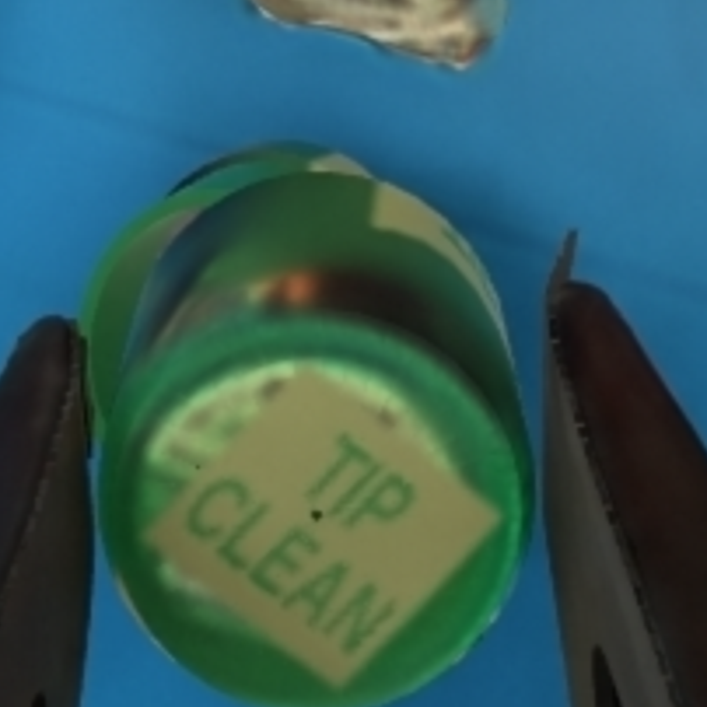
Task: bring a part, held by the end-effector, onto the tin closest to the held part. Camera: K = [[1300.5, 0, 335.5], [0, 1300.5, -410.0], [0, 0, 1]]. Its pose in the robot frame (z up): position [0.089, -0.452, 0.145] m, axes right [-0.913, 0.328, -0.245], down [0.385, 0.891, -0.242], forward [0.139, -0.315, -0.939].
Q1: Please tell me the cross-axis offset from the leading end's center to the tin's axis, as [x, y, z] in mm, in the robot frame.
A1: [11.1, -1.4, 0.0]

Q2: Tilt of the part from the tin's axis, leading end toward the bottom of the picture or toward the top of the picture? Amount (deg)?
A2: Up, 15°

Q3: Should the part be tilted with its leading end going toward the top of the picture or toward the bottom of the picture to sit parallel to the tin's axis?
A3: Down

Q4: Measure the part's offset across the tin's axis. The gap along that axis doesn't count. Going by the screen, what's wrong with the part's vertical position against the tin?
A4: It's high

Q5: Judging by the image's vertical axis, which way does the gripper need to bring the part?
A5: Down

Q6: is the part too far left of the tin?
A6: no

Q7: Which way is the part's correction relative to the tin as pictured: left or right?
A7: Left

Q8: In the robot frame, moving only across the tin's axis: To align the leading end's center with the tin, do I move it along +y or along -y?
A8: -y

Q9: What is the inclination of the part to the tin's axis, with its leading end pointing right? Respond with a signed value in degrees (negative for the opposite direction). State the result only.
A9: -14

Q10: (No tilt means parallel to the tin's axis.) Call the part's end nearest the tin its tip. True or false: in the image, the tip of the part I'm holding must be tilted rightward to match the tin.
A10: True

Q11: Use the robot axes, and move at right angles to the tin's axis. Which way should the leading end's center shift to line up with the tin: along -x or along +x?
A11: +x

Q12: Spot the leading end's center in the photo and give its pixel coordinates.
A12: (318, 359)

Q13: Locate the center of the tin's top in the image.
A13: (217, 354)

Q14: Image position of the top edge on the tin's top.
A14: (220, 186)

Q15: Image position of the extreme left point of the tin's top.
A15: (74, 342)

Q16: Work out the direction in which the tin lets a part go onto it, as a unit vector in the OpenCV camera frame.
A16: [0.24, 0.24, 0.94]

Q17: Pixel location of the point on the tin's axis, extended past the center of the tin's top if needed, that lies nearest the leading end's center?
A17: (187, 382)

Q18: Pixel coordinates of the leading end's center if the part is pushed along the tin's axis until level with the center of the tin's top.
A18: (340, 332)
